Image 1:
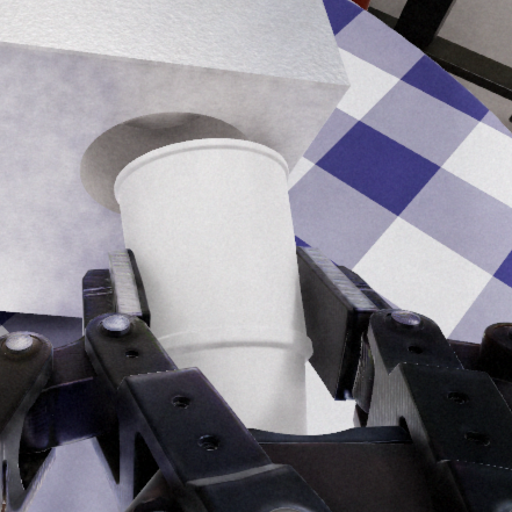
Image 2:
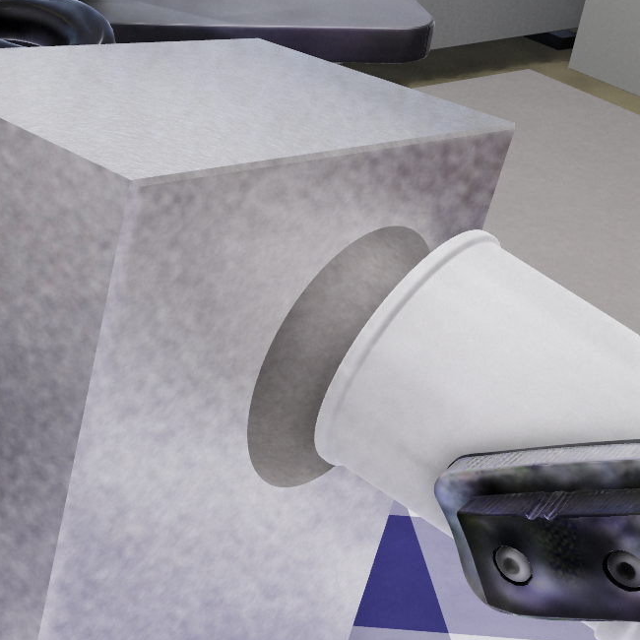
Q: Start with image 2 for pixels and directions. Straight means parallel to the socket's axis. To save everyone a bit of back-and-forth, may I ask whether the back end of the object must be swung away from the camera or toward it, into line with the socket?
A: Toward
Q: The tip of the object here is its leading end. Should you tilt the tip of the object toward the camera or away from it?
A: away
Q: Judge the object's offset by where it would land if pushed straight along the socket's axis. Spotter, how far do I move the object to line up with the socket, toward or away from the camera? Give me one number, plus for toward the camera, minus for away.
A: +6 mm
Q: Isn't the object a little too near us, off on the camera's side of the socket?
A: No
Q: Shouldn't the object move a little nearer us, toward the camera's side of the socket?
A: Yes
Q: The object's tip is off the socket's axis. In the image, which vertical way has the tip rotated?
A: Up
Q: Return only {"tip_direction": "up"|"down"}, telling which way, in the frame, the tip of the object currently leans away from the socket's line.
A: {"tip_direction": "up"}
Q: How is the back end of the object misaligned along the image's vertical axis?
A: Tilted down
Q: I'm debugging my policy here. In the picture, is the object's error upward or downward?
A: Upward
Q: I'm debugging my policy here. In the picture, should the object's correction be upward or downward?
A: Downward
